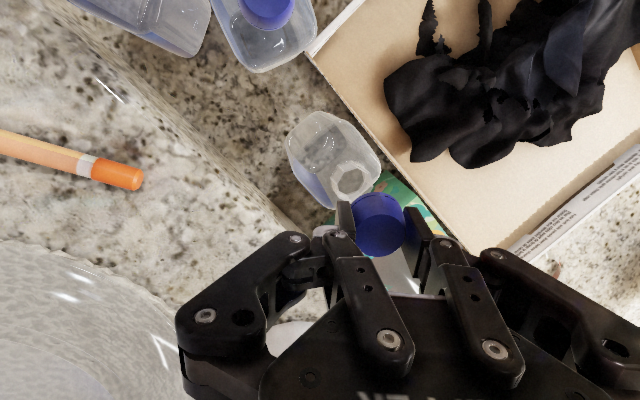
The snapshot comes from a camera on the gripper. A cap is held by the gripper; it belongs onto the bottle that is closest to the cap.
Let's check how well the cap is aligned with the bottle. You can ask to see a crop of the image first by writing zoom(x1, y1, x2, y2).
zoom(300, 140, 440, 280)
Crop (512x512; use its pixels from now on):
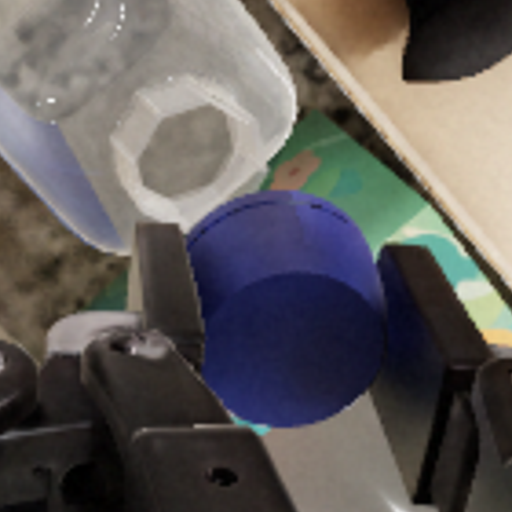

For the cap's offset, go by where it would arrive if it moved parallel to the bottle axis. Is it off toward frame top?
No

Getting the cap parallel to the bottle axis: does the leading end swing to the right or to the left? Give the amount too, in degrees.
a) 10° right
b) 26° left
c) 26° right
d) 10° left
d

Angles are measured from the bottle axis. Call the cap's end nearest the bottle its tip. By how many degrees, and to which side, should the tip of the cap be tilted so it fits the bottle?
10° to the left

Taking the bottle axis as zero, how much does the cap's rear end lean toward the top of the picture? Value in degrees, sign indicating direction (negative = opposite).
-5

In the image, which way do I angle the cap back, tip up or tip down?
Tip down
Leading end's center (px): [269, 280]
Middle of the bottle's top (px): [199, 166]
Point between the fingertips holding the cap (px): [271, 293]
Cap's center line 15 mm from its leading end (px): [284, 328]
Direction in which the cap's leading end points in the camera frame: [0.02, -0.41, 0.91]
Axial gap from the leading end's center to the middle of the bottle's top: 31.5 mm
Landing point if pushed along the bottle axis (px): [212, 215]
